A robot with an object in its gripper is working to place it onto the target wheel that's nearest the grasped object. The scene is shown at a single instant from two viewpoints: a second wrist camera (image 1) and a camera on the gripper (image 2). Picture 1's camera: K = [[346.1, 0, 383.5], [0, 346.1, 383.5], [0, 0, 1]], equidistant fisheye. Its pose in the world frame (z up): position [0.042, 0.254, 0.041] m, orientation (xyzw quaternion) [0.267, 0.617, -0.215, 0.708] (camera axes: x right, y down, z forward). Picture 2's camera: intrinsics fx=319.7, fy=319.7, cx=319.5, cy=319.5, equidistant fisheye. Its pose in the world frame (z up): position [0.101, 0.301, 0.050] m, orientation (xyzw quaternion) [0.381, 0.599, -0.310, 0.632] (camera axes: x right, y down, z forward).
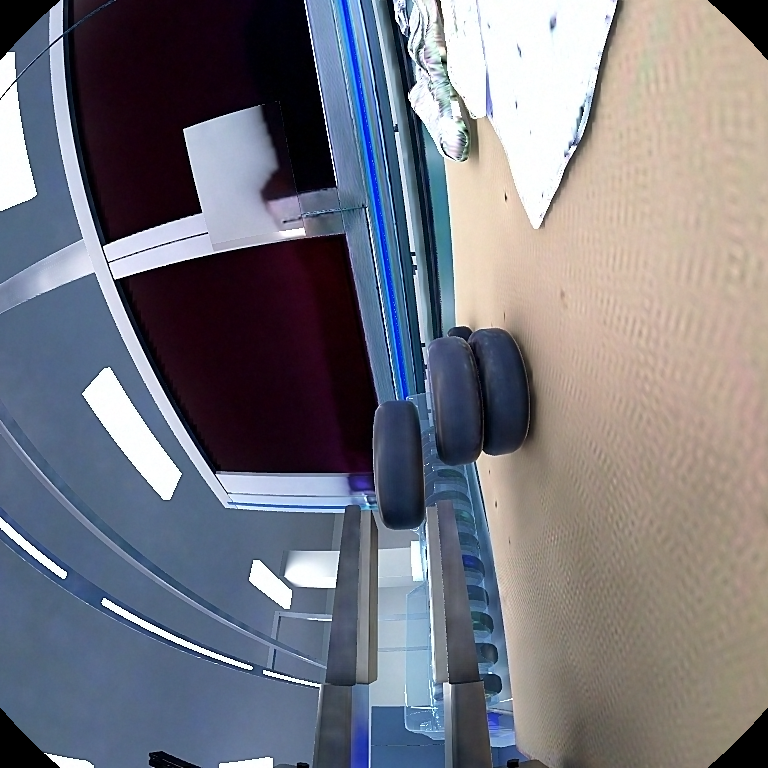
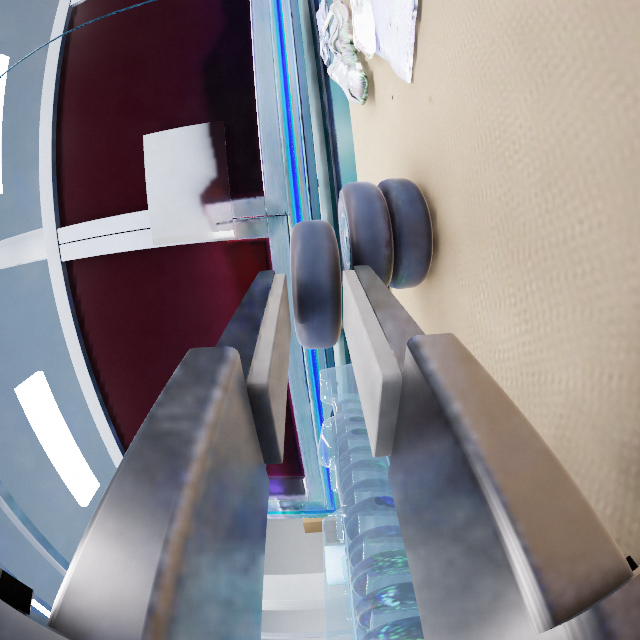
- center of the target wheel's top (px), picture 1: [431, 403]
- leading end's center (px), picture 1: [421, 463]
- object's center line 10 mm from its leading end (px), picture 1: [392, 465]
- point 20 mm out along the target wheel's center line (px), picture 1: [373, 409]
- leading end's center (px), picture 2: [336, 283]
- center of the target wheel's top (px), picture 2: [344, 239]
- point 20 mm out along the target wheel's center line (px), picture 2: [291, 245]
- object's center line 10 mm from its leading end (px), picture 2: [307, 285]
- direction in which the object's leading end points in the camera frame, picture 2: [1.00, -0.06, 0.03]
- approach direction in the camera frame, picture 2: [0.99, -0.11, 0.01]
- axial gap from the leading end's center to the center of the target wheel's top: 5 mm
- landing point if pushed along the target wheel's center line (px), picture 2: [352, 281]
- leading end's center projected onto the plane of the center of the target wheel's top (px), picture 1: [438, 461]

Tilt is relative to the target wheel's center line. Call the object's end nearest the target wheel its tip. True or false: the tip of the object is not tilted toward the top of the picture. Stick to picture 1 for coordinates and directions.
True

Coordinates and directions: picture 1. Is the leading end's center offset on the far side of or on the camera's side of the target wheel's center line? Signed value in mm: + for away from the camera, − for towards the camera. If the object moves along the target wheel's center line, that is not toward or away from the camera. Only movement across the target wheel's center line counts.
-1

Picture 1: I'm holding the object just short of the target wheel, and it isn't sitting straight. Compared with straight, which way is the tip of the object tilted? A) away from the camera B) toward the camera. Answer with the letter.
A

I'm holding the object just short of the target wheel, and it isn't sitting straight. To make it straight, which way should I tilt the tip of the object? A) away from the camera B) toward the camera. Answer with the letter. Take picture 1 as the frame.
B

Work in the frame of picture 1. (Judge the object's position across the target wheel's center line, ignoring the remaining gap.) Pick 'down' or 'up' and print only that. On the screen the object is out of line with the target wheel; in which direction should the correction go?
up

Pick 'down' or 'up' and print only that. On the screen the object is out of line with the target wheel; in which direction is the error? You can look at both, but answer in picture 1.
down
